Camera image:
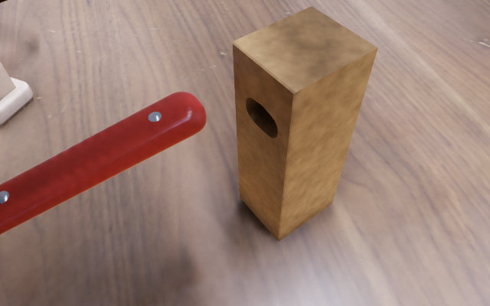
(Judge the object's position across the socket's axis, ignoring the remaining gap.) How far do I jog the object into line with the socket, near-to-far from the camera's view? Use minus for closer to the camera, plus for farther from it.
-3 mm
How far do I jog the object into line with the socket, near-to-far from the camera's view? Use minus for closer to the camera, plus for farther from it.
-3 mm
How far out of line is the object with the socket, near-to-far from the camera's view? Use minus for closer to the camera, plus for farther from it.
+3 mm
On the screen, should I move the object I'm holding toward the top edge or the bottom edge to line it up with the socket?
bottom
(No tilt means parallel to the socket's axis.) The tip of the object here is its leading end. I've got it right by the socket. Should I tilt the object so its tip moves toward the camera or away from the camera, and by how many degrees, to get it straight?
Tip away from the camera, 4°
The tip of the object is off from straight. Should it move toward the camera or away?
away
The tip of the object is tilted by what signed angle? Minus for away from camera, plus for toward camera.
+4°
